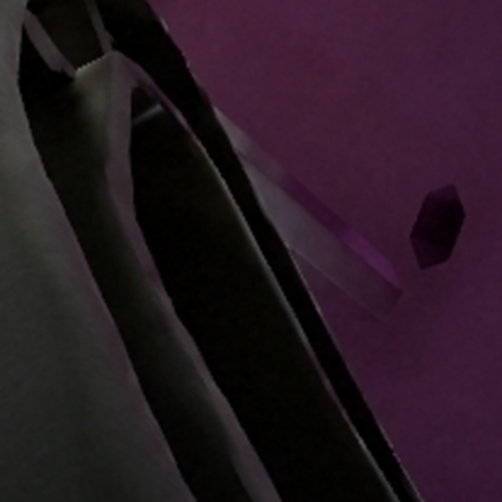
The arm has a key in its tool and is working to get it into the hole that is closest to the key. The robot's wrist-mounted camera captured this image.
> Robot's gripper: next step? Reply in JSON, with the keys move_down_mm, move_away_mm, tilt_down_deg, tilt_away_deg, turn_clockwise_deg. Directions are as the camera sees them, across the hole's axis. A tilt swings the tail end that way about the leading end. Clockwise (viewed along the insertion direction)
{"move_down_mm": -5.4, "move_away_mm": 0.8, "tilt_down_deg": 13, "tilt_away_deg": 32, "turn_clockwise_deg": 0}
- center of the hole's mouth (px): x=437, y=226
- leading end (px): x=373, y=294
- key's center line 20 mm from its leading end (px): x=238, y=175
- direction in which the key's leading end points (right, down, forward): [0.53, 0.48, 0.70]
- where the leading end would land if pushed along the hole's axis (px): x=422, y=308
